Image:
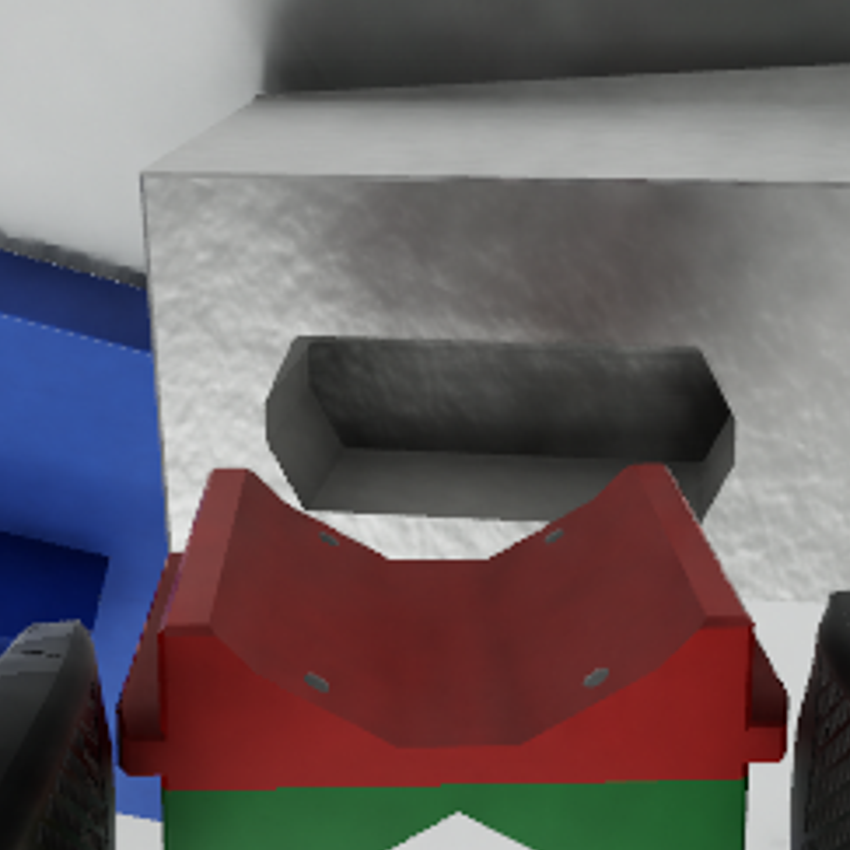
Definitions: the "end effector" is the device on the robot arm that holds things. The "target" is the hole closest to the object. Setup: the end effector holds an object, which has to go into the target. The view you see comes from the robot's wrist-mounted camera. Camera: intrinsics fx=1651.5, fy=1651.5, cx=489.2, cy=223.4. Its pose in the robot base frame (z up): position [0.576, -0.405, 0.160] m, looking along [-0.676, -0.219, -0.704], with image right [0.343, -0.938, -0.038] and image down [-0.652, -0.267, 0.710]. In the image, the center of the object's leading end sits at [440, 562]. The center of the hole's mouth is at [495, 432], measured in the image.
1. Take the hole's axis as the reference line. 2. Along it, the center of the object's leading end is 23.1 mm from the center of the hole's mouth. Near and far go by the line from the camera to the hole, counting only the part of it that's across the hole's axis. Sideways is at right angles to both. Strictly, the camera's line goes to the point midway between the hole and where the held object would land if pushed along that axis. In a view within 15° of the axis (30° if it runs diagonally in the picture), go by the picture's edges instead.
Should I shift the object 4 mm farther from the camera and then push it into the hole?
Not yet. That move goes the wrong way. Tilt the object's back end 10° left and 9° farther from the camera, pivoting on its leading end. Move the object 4 mm closer to the camera. Then guide it straight in.

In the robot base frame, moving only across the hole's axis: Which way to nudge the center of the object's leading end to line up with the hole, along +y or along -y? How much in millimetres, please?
0 mm

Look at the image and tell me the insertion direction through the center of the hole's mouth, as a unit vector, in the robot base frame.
[-0.43, -0.29, -0.86]

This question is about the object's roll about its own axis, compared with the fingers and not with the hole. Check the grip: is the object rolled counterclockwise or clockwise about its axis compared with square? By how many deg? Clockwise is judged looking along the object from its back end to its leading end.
clockwise, 1°
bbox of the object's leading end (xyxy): [178, 461, 696, 663]
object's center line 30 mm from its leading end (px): [455, 711]
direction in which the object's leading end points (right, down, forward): [-0.07, -0.17, 0.98]
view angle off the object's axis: 21°
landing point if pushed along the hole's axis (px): [480, 464]
